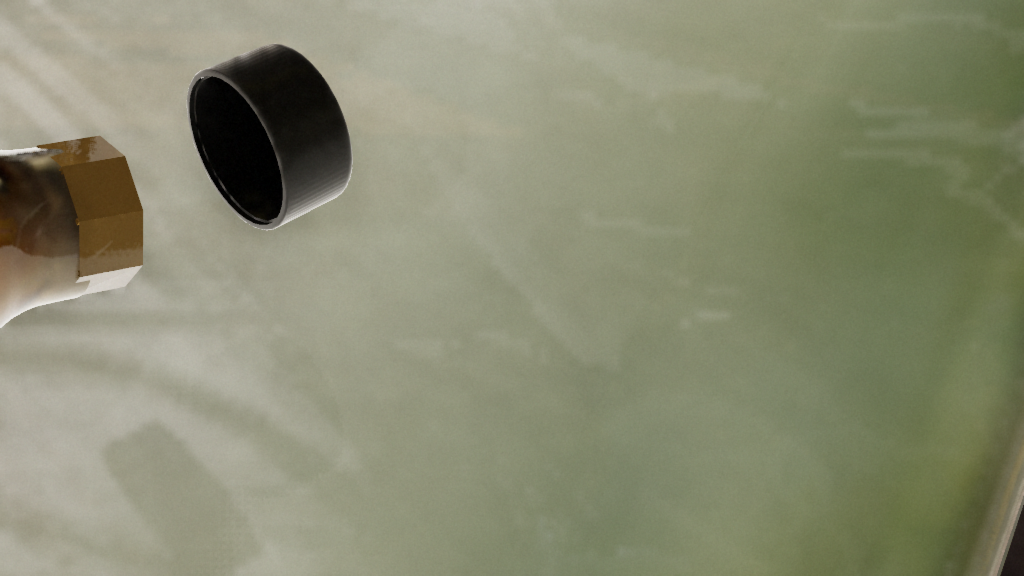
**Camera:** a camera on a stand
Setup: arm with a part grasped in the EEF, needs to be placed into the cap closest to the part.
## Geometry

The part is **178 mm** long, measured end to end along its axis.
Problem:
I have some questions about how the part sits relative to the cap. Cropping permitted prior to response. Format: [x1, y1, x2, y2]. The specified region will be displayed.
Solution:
[10, 0, 410, 400]
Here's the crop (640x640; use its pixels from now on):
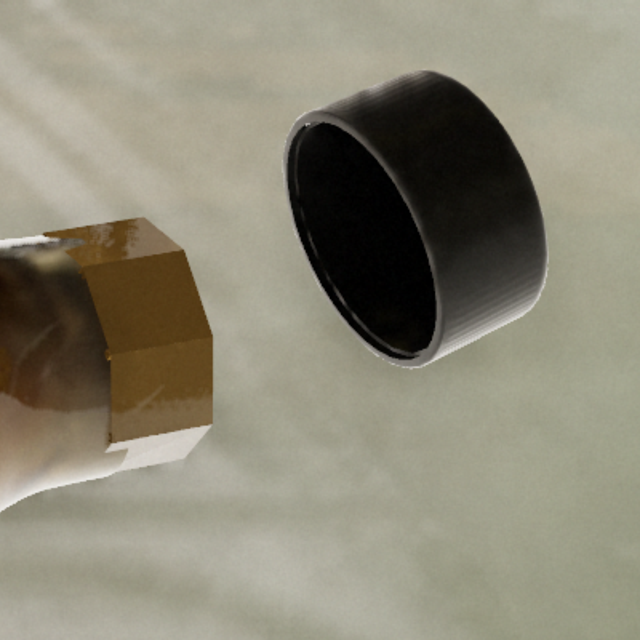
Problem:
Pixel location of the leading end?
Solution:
(165, 338)
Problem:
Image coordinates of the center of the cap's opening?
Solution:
(362, 242)
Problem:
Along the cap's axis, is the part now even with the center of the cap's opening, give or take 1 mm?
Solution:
No
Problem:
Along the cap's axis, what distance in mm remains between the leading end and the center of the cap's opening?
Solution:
26 mm
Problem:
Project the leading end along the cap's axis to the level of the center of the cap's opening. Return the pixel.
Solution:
(366, 247)
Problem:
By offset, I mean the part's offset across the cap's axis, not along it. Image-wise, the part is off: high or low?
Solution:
Low
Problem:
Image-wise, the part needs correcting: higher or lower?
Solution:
Higher
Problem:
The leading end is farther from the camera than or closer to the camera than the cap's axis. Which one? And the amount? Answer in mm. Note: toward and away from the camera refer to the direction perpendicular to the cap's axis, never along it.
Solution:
0 mm
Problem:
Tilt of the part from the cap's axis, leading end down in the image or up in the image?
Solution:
Down
